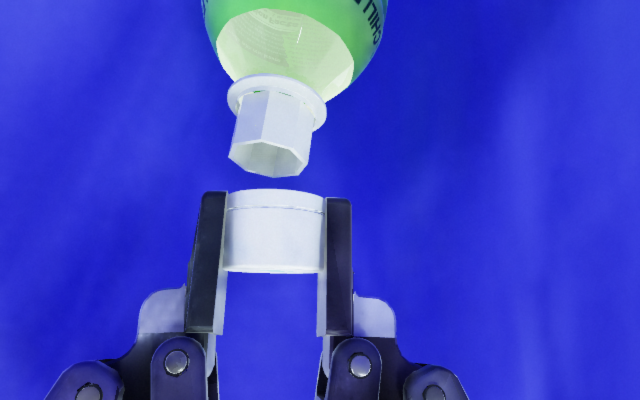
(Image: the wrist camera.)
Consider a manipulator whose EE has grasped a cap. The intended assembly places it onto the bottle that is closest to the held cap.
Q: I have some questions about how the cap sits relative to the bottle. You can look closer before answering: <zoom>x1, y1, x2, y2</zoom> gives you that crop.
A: <zoom>140, 100, 370, 330</zoom>
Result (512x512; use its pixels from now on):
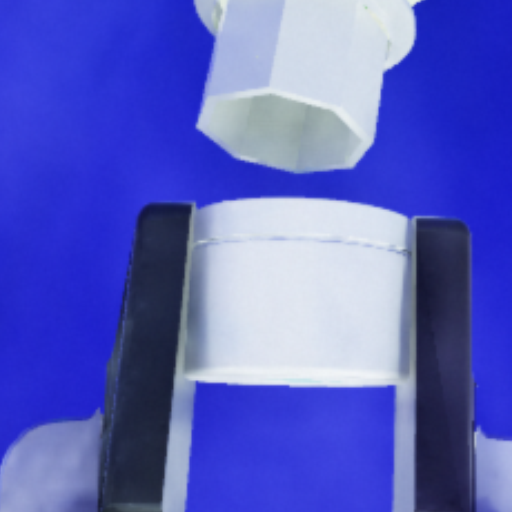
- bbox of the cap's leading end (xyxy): [190, 195, 416, 244]
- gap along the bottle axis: 12.6 mm
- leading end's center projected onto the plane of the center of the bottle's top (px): (318, 139)
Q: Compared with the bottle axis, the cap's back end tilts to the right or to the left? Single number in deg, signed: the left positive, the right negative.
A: -7
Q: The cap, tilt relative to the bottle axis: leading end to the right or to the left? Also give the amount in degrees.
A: left, 7°
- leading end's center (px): (305, 223)
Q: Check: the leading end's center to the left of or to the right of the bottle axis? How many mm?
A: right, 4.7 mm
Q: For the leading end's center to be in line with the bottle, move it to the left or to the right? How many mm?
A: left, 4.7 mm
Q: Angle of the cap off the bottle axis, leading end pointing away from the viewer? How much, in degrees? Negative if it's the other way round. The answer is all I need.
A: -9
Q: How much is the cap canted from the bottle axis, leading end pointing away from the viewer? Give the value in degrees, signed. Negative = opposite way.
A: -9
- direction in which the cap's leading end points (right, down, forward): [0.02, -0.98, 0.22]
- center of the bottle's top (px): (284, 134)
